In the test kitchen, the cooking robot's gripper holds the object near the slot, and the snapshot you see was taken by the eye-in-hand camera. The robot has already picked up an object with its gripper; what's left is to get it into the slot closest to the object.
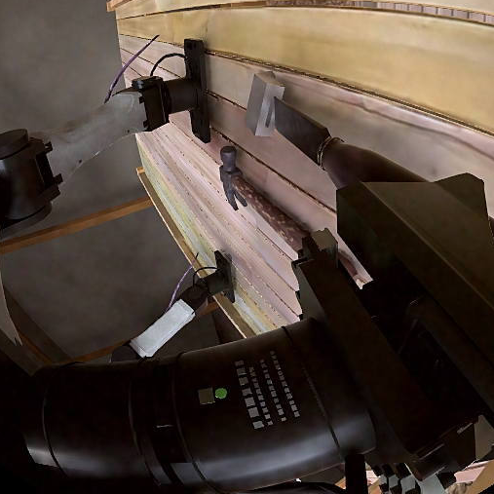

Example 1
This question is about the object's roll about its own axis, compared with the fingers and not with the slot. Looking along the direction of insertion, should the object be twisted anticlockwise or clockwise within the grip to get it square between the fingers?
anticlockwise
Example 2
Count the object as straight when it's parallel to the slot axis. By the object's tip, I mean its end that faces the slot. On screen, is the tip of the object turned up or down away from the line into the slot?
down
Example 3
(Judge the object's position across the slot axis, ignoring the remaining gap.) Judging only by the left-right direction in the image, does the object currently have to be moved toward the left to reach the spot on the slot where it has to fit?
Yes
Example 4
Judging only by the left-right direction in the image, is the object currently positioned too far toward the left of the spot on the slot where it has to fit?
No
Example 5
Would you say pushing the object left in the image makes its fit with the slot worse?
No
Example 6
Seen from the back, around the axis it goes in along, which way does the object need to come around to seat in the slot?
Clockwise
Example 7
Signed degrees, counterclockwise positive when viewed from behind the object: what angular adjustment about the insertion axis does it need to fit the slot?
-14.6
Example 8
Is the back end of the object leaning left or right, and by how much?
Right, 2.0°
